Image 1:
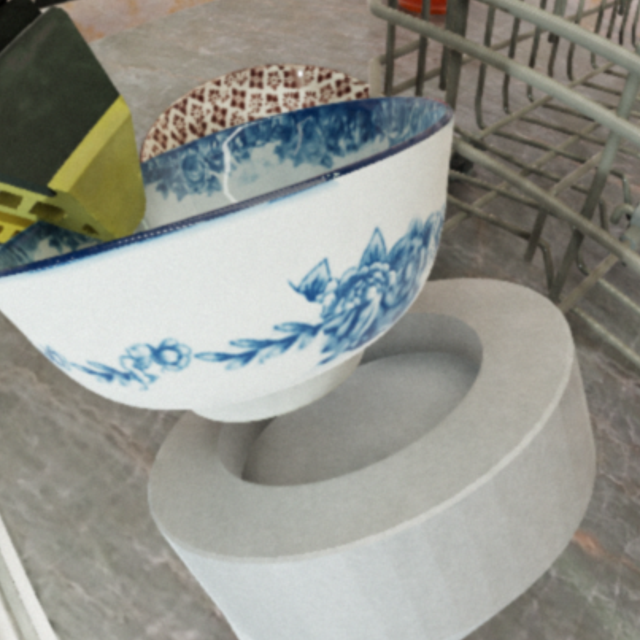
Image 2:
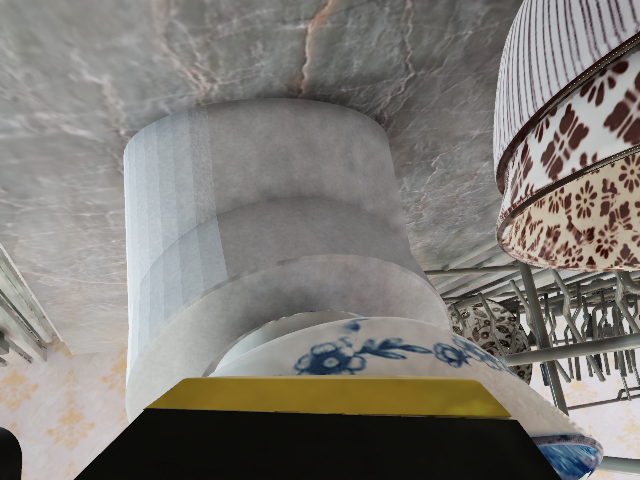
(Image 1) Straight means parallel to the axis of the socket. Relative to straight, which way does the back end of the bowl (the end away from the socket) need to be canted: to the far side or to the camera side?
Far side
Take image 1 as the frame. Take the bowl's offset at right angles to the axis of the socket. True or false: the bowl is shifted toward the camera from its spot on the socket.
False
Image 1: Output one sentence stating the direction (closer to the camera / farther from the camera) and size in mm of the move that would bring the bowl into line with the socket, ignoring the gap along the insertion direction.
Move it 16.2 mm closer to the camera.
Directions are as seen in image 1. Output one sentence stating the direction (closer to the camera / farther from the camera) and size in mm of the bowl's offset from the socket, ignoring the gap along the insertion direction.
The bowl is 16.2 mm farther from the camera.
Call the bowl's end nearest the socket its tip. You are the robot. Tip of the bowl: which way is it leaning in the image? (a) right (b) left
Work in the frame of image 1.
b
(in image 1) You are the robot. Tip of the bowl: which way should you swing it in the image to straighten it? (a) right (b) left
a
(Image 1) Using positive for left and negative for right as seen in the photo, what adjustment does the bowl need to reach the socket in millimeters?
-13.7 mm
